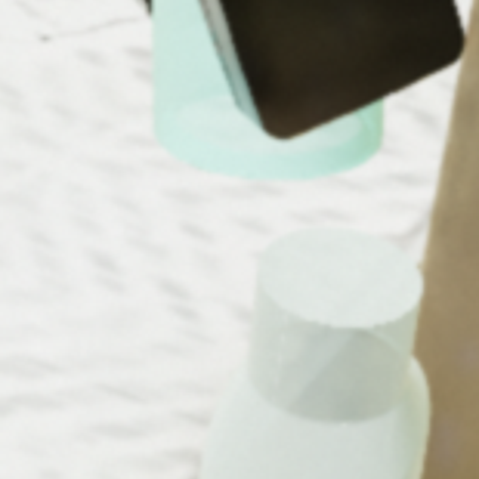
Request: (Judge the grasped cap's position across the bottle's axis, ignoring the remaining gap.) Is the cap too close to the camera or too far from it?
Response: Too close
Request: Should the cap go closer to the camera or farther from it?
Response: Farther
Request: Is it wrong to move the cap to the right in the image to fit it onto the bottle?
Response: No
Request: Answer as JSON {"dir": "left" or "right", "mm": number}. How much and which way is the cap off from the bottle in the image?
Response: {"dir": "left", "mm": 8.7}
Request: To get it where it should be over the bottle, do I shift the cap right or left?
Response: right
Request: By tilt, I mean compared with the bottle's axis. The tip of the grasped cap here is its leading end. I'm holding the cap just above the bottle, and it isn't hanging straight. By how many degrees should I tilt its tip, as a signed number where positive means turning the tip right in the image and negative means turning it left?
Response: -4°
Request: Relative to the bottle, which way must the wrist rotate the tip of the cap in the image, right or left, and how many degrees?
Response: Left, 4 degrees
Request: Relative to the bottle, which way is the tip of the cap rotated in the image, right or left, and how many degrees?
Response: Right, 4 degrees
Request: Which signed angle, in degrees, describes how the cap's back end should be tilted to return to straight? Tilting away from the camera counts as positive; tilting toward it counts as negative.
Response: -11°
